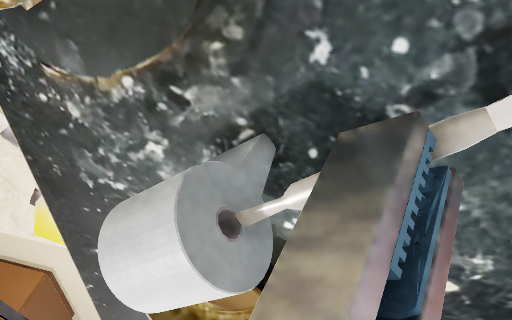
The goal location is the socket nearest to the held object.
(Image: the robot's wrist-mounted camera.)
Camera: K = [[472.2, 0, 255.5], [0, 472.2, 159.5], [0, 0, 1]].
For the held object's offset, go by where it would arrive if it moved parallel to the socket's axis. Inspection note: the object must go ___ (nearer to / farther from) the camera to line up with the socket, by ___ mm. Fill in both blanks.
Nearer to, 1.5 mm
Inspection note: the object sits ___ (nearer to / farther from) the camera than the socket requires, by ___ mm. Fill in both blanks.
Farther from, 1.5 mm
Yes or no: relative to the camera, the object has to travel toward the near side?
Yes
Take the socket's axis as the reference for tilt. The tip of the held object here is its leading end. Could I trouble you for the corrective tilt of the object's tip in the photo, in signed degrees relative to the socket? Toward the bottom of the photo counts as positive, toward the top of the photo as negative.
-2°
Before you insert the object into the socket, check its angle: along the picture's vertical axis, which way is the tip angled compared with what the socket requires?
Down
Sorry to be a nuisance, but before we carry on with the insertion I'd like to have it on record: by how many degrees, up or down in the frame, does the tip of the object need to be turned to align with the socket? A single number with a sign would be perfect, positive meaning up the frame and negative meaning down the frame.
+2°
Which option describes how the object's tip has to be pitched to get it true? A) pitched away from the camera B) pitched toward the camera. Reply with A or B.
A
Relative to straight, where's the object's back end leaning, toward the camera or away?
It's leaning away from the camera.
